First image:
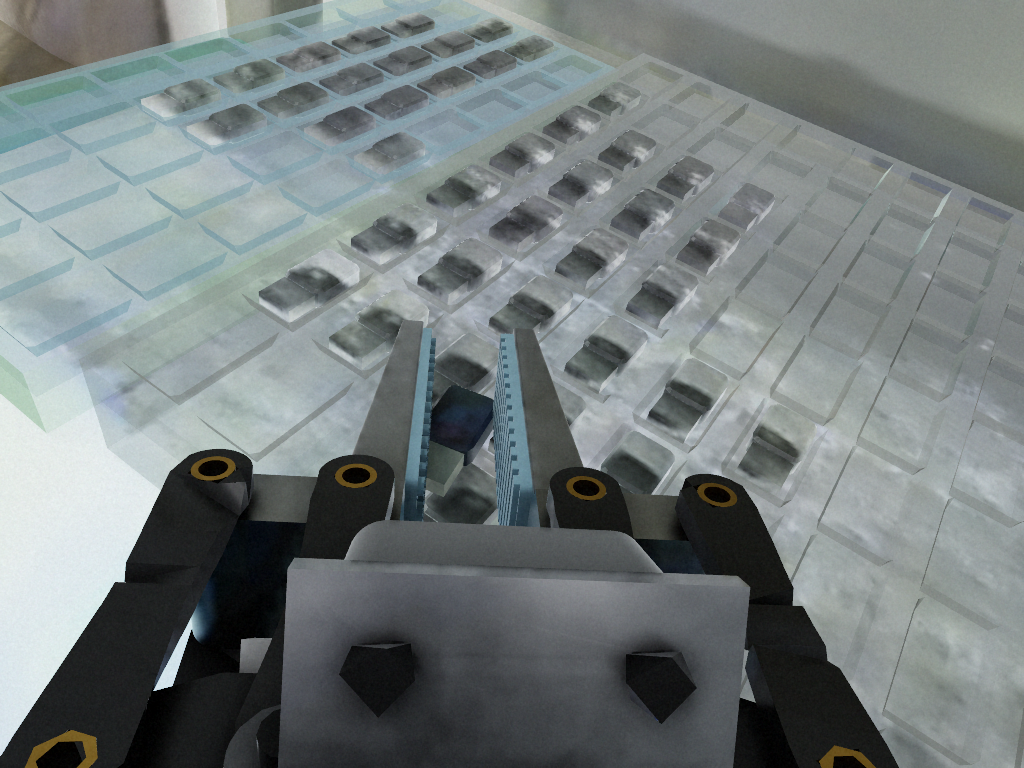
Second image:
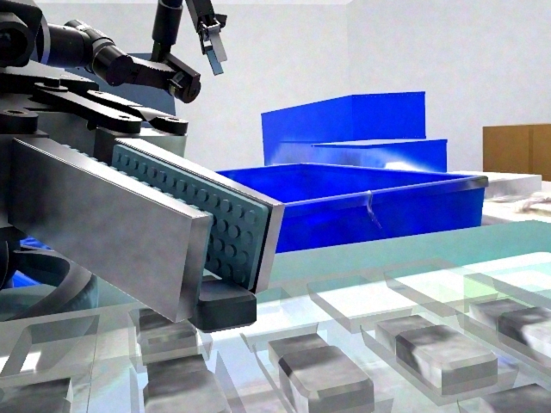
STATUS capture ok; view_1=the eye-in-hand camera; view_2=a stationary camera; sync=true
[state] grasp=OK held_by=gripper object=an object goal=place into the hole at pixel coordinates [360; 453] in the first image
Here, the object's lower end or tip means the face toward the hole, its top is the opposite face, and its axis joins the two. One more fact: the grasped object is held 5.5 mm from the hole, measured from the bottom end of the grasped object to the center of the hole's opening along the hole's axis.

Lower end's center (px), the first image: [448, 448]
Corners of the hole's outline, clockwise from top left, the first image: [277, 474], [377, 395], [436, 433], [340, 520]
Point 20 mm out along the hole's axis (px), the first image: [362, 396]
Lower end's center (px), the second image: [209, 313]
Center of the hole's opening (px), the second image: [265, 308]
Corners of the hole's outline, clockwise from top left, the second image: [219, 296], [281, 287], [321, 324], [245, 337]
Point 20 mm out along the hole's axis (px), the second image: [261, 238]
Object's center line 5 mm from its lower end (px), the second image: [208, 293]
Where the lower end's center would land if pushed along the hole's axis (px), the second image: [211, 334]
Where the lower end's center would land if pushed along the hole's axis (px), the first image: [446, 462]
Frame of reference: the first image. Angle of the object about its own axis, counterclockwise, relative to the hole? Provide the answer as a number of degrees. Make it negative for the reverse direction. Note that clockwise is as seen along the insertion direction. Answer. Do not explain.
11
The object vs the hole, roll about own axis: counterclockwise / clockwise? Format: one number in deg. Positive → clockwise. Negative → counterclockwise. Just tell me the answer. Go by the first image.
-11
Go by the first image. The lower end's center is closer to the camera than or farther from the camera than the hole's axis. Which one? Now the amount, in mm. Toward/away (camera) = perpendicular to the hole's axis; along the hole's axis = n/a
Closer, 1 mm
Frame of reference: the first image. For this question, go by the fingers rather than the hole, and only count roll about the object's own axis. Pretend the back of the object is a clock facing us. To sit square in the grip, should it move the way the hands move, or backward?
It should move backward, 25°.
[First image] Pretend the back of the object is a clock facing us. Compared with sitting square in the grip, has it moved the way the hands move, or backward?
It has moved the way the hands move, 25°.
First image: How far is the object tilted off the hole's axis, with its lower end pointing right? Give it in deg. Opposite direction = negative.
4
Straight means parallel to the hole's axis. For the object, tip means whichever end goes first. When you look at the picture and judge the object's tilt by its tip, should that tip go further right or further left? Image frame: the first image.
The tip should go further left.
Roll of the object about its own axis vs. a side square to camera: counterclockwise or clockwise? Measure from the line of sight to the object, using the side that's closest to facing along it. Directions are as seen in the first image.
Clockwise
